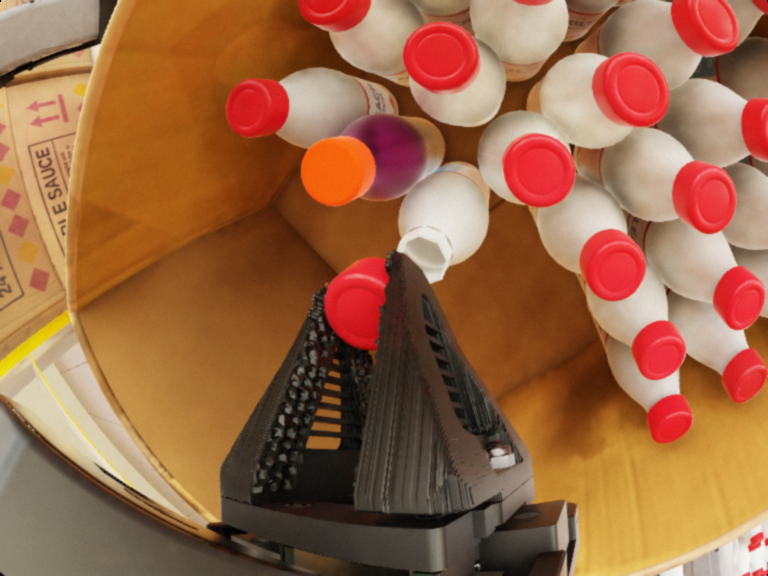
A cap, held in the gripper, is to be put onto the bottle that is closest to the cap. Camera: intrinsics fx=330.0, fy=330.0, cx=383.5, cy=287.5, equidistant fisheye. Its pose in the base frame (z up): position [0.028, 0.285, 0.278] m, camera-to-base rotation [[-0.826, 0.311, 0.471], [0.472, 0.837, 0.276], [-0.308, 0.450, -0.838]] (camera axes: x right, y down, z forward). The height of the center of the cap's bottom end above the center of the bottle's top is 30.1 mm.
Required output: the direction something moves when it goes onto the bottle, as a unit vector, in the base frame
[0.00, 0.00, -1.00]
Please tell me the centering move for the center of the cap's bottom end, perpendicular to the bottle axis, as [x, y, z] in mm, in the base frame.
[-9.5, 2.0, 0.0]
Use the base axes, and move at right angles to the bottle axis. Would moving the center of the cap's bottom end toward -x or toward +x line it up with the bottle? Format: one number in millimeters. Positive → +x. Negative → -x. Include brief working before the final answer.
Move to the right ≈ 9.3 mm, along [-0.87, 0.50, 0.00]
Move toward the bottom of the picture ≈ -2.9 mm, along [0.50, 0.87, 0.00]
x: 9.3 × -0.87 + -2.9 × 0.5 = -9.5 mm
=> -9.5
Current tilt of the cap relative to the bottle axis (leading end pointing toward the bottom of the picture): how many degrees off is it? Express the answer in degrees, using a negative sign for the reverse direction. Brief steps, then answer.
Leading end at (377, 296)
10 mm back along its center line: (366, 309)
If it were straight, that would be at (367, 311)
The difference has a component of 2.0 px toward the top of the picture
At about 2.57 px/mm, that's 2.0 / 2.57 = 0.8 mm
Its rear end leans asin(0.8 / 10) = 5° that way, so its leading end points toward the bottom of the picture
=> 5
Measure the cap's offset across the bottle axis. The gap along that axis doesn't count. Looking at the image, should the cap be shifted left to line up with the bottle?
No
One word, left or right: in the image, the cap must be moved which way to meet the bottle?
right
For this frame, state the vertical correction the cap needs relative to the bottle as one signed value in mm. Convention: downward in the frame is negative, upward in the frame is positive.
+2.9 mm
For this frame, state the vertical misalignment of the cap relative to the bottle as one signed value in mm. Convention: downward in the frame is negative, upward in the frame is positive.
-2.9 mm
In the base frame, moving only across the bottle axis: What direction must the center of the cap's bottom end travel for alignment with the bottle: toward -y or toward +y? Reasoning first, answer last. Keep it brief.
Move to the right ≈ 9.3 mm, along [-0.87, 0.50, 0.00]
Move toward the bottom of the picture ≈ -2.9 mm, along [0.50, 0.87, 0.00]
y: 9.3 × 0.5 + -2.9 × 0.87 = 2.1 mm
=> +y
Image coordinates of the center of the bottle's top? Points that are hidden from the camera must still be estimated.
(421, 260)
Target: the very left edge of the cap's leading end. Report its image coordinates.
(340, 290)
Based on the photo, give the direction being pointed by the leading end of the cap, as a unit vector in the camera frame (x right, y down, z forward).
[0.34, -0.37, 0.86]
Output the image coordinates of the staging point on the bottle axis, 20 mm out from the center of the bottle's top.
(409, 280)
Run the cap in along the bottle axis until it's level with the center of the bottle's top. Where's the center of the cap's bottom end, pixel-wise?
(399, 264)
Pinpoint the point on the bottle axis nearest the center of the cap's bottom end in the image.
(402, 293)
